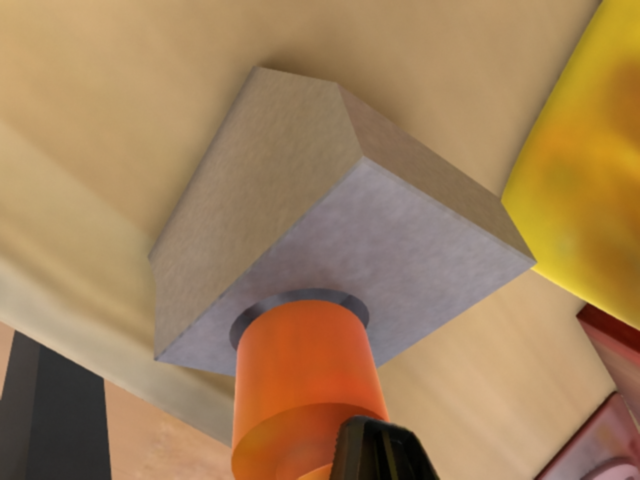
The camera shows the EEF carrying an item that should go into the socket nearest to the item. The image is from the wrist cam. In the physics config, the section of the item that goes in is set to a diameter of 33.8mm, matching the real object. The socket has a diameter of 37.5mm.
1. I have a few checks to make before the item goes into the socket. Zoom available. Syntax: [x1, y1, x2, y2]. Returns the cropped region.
[140, 150, 470, 480]
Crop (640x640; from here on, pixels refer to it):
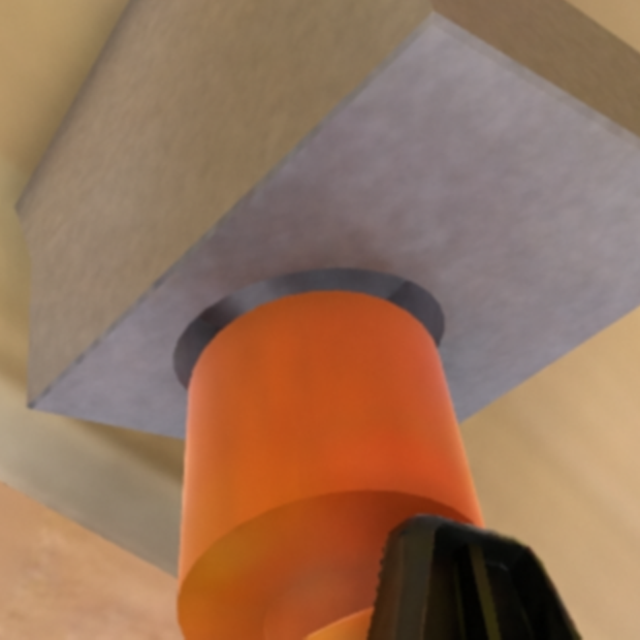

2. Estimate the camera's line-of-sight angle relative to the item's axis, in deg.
46 deg

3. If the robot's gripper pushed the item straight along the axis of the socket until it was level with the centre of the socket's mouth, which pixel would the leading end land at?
(308, 341)

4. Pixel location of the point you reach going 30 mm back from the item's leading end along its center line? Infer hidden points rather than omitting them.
(352, 596)

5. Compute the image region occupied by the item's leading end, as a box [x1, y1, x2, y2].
[188, 290, 440, 474]

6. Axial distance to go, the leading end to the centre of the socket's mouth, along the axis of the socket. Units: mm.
7.2 mm

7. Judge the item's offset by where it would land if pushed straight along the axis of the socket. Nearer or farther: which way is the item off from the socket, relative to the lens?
Nearer

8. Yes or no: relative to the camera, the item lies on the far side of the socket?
No

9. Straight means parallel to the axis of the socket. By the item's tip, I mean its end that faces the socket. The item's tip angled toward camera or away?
away

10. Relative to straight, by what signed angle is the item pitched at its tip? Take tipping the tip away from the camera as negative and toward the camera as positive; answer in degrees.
-16°

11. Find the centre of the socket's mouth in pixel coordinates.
(311, 349)

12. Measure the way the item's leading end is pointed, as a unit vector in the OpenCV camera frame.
[-0.15, -0.54, 0.83]

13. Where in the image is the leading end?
(316, 388)

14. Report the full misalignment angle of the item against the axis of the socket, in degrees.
16 deg
